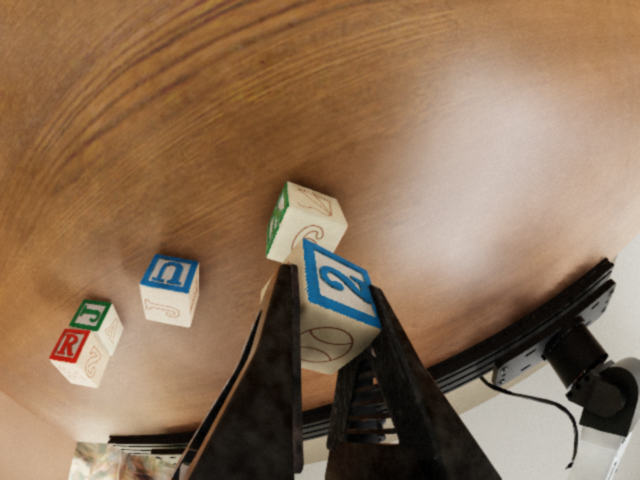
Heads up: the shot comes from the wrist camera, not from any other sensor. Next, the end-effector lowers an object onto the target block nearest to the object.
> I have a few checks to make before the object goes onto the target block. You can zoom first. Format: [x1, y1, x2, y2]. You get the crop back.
[190, 140, 450, 400]
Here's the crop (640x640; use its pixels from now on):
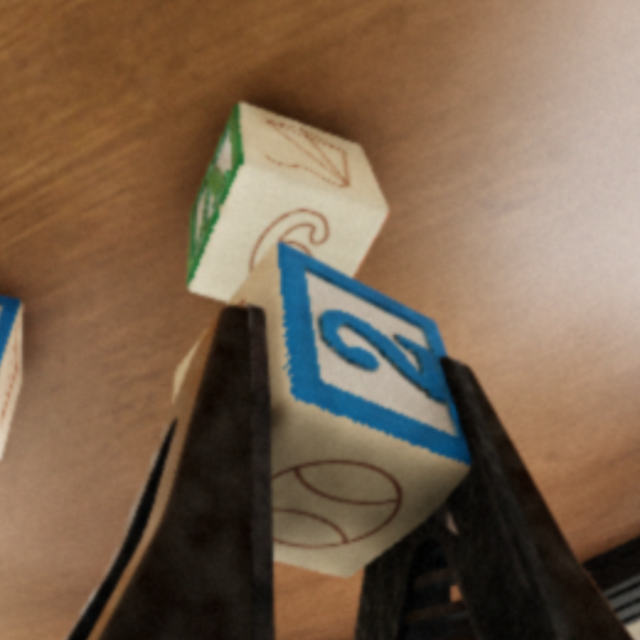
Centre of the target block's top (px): [286, 252]
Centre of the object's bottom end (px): [304, 346]
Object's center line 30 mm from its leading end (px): [324, 506]
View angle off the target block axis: 33 degrees
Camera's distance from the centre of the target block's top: 13.0 cm
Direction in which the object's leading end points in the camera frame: [-0.10, -0.56, 0.82]
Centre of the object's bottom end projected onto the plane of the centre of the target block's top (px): [287, 251]
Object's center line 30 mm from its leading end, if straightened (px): [332, 501]

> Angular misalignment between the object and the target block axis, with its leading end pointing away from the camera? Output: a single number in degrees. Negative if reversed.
-2

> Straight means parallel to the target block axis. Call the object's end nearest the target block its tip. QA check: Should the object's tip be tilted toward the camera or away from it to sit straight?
The tip should be tilted 2° away from the camera.

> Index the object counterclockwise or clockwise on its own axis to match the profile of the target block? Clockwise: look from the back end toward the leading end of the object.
Counterclockwise

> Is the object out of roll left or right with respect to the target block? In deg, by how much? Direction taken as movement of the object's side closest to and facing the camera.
Right, 11 degrees

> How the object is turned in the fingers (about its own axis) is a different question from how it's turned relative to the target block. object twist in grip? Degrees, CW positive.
+12°

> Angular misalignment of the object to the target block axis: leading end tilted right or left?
Right
